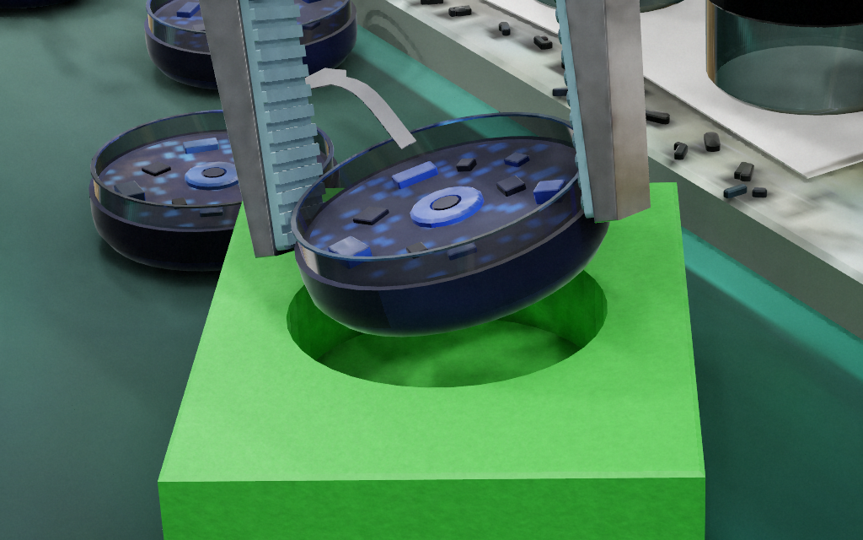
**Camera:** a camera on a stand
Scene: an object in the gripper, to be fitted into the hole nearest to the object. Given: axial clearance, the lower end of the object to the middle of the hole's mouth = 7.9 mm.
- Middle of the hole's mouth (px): [446, 309]
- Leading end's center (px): [464, 268]
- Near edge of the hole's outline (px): [449, 387]
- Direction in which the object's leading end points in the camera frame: [0.26, 0.87, 0.43]
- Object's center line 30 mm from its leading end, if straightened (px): [459, 135]
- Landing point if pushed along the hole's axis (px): [466, 301]
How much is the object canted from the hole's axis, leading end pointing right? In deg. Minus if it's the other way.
12.6
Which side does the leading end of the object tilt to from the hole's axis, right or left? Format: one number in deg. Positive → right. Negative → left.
12.6
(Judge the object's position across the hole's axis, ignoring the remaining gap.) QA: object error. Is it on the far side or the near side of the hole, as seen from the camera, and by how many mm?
Far side, 3.0 mm
